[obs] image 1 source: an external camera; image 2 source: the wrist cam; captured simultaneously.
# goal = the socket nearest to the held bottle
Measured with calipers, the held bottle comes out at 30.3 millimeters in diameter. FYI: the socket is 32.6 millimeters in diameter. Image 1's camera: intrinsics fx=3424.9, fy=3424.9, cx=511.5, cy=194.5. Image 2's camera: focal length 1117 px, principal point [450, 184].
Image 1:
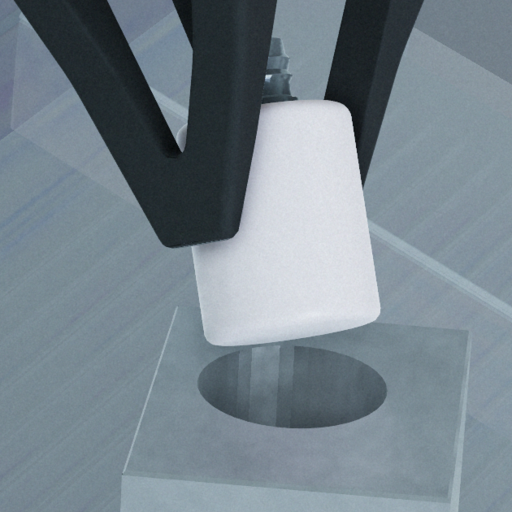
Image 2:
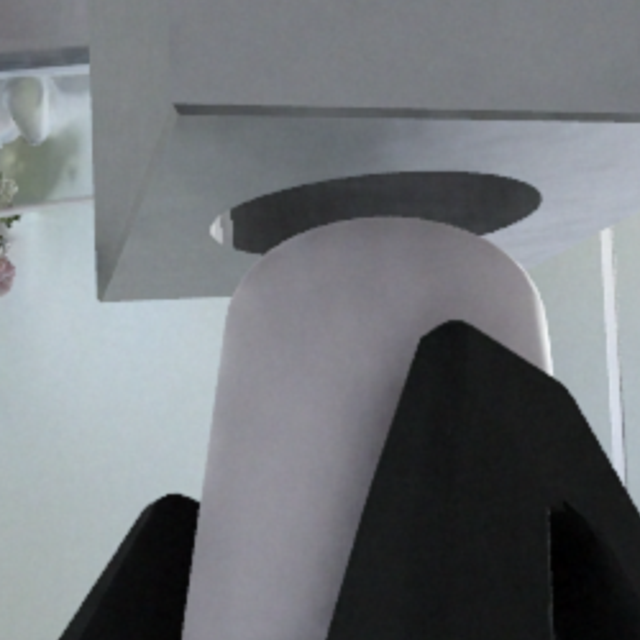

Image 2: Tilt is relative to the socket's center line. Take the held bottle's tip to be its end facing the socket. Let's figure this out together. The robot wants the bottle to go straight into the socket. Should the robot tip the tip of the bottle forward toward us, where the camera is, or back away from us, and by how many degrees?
Forward toward us, 31 degrees.
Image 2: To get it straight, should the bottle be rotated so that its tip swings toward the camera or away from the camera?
Toward the camera
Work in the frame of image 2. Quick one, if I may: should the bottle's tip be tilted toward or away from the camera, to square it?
Toward
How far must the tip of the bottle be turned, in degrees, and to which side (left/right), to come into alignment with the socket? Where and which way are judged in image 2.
4 degrees, left
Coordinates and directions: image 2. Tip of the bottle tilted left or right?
Right
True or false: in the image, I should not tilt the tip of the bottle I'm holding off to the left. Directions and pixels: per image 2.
False
